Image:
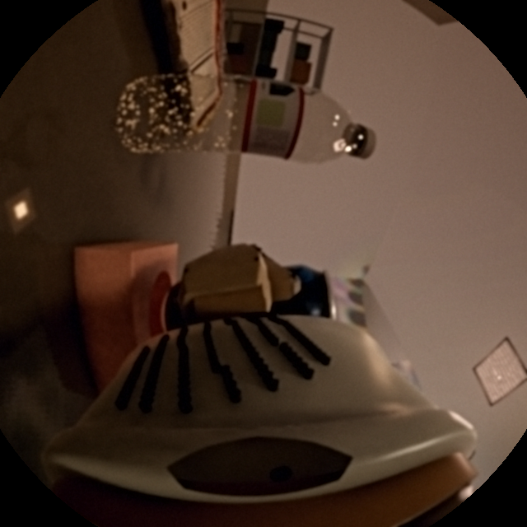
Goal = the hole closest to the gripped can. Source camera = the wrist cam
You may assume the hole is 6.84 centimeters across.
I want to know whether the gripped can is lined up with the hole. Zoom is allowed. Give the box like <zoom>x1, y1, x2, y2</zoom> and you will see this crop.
<zoom>110, 150, 380, 420</zoom>
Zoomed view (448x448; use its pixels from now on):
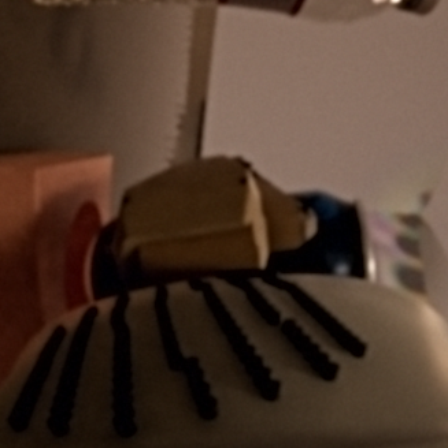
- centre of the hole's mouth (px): (87, 265)
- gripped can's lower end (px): (117, 275)
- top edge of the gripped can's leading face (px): (118, 224)
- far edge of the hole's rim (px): (103, 268)
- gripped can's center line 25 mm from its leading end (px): (158, 275)
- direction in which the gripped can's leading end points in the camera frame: [-0.97, 0.12, 0.23]
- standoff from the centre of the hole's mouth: 1.6 cm
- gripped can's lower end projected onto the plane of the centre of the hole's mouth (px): (88, 272)
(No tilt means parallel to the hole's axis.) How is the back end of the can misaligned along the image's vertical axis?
Tilted up
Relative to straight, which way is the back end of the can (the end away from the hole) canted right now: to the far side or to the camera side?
Camera side
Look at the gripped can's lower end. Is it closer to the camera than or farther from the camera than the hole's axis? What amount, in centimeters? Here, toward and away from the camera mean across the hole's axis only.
Hard to tell from this view: somewhere between 0.2 cm closer and 0.9 cm farther. A closer look or another angle would help.
